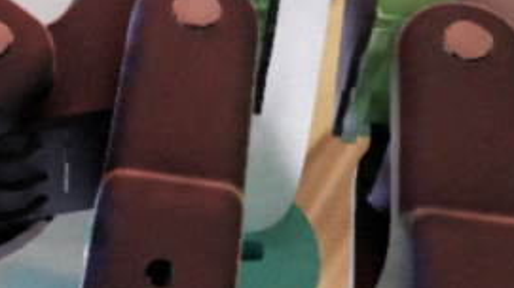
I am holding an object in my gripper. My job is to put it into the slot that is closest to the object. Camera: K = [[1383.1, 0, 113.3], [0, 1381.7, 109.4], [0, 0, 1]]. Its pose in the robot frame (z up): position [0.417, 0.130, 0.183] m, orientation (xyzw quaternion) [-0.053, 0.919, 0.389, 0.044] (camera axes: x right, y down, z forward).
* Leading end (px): [238, 229]
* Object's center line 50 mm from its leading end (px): [281, 23]
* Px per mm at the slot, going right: 6.1
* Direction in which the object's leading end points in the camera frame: [-0.05, 0.63, 0.77]
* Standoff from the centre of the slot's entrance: 1.1 mm
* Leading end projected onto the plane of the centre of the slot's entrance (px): [237, 234]

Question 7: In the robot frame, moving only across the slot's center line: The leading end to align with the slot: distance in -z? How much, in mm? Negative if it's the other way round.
-3.7

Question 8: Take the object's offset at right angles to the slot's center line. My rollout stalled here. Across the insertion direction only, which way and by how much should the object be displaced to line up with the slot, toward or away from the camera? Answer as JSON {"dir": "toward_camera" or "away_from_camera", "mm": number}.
{"dir": "toward_camera", "mm": 4.1}

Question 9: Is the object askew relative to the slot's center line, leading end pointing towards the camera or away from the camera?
Away

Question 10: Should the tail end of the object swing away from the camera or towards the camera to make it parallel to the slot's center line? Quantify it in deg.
Away, 5 degrees

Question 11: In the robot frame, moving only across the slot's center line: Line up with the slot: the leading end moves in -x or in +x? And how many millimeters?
+x, 5.3 mm

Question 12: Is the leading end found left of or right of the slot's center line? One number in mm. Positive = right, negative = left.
5.0

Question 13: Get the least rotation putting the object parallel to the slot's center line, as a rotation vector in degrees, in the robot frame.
[5, 0, 0]

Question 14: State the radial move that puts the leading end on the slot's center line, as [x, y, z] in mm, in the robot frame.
[5.3, 0.0, 3.7]
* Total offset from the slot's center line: 6.4 mm
